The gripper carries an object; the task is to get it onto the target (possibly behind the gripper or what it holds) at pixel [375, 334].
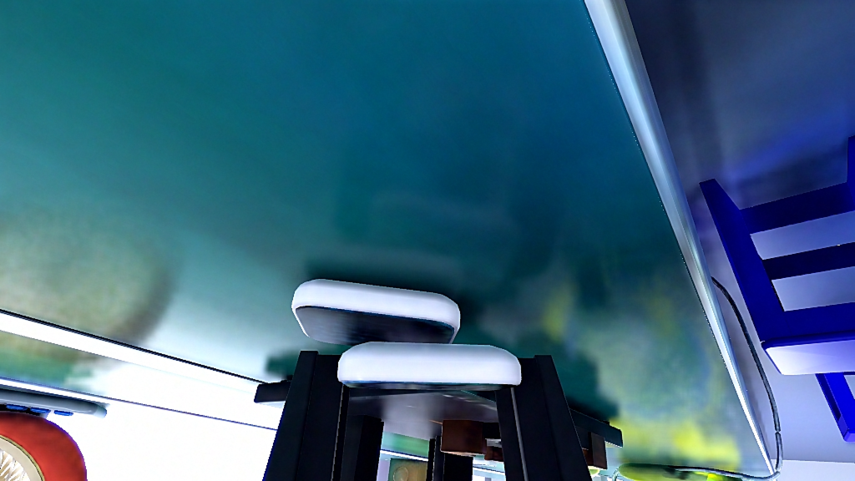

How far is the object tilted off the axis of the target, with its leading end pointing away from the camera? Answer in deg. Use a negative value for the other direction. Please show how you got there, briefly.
Leading end at (426, 348)
10 mm back along its center line: (426, 384)
If it were straight, that would be at (423, 383)
The difference has a component of 1.1 px farther from the camera
At about 0.76 px/mm, that's 1.1 / 0.76 = 1.4 mm
Its back end leans asin(1.4 / 10) = 8° that way, so its leading end points closer to the camera
Answer: -8

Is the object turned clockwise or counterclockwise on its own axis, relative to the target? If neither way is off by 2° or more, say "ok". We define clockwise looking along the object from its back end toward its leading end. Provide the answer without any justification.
ok

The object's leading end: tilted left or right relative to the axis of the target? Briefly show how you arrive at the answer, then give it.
Leading end at (426, 348)
10 mm back along its center line: (426, 384)
If it were straight, that would be at (423, 383)
The difference has a component of 3.3 px right
At about 3.57 px/mm, that's 3.3 / 3.57 = 0.9 mm
Its back end leans asin(0.9 / 10) = 5° that way, so its leading end points left
Answer: Left

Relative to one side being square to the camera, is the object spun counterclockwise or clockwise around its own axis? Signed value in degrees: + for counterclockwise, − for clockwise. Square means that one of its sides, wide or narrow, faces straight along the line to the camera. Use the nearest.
-6

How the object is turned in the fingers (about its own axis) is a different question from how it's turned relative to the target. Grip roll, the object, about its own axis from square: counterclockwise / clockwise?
Clockwise

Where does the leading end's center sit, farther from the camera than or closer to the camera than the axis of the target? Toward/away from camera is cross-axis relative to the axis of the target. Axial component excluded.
Closer

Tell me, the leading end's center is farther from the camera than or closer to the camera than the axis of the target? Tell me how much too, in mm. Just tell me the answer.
5.0 mm closer
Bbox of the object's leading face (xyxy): [352, 338, 511, 355]
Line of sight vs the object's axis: 83°
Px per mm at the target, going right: 3.3
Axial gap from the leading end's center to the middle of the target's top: 3.8 mm
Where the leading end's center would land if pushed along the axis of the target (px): (428, 335)
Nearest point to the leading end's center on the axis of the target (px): (373, 346)
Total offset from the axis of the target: 16.3 mm
